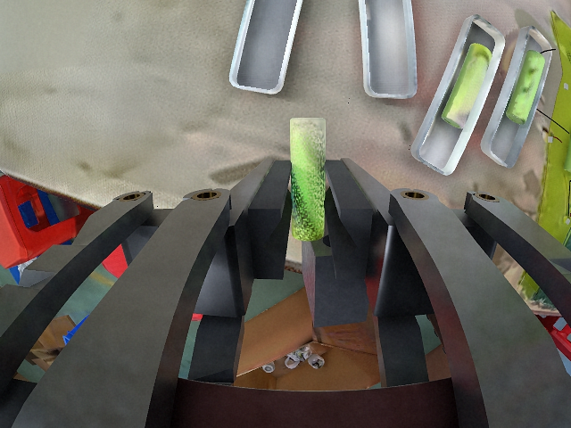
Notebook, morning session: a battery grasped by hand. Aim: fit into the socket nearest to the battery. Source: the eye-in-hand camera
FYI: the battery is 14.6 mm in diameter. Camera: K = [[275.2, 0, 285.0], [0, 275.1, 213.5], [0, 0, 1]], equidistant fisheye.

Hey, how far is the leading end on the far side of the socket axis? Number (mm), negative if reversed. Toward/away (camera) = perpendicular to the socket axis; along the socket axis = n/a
-3.6
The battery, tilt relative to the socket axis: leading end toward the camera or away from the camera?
Toward
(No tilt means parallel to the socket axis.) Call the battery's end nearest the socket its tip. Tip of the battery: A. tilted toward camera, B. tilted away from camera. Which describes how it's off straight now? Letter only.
A
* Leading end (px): [307, 235]
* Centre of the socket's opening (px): [340, 240]
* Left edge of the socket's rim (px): [322, 240]
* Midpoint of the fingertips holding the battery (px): [308, 182]
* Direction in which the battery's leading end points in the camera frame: [0.02, 0.95, 0.31]
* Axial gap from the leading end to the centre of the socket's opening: 4.0 mm
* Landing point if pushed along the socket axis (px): [307, 243]
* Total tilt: 3°
